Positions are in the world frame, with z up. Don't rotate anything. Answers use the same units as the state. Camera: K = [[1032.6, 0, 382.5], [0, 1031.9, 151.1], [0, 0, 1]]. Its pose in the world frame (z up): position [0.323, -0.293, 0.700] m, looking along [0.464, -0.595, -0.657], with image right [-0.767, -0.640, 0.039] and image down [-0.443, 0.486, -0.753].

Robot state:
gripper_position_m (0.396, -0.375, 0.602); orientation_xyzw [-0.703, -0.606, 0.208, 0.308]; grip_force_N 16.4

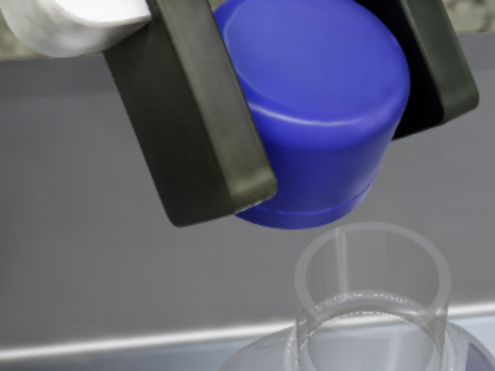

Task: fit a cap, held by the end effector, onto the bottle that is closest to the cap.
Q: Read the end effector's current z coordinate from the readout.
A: 0.602
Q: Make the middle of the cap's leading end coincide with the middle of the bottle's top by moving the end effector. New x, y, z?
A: (0.381, -0.380, 0.581)
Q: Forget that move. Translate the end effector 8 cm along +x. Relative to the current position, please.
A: (0.080, 0.000, 0.000)
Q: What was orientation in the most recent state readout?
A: [-0.703, -0.606, 0.208, 0.308]
